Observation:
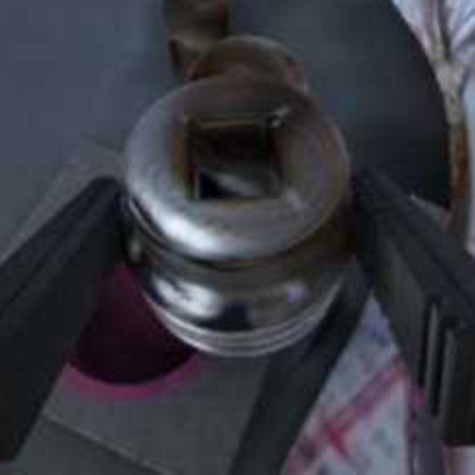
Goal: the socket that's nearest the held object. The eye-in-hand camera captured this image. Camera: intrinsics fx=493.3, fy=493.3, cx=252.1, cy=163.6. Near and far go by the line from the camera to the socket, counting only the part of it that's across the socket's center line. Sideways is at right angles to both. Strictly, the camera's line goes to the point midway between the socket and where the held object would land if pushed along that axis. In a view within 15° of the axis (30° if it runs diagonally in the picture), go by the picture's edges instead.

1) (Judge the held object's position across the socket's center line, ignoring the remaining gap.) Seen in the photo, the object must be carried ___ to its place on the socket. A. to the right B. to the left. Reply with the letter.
B
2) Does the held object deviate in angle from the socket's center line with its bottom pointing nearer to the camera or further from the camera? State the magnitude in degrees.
4 deg nearer
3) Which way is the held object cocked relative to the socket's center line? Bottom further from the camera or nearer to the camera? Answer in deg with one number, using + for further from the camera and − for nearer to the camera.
-4
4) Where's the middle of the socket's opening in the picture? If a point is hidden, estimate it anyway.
[134, 291]
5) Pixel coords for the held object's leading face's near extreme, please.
[282, 348]
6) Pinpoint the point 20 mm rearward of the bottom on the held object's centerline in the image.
[238, 210]
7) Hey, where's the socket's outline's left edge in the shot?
[47, 325]
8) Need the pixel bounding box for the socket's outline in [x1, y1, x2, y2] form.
[46, 211, 220, 385]
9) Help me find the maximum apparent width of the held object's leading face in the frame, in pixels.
200
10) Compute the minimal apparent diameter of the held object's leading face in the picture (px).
188
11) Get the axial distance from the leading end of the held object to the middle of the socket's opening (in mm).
25.4
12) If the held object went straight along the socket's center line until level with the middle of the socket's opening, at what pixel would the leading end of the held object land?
[240, 284]
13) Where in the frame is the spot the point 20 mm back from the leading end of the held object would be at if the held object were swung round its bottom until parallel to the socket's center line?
[240, 216]
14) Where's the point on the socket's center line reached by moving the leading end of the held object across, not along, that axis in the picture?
[112, 260]
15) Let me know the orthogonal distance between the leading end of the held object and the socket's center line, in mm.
27.3
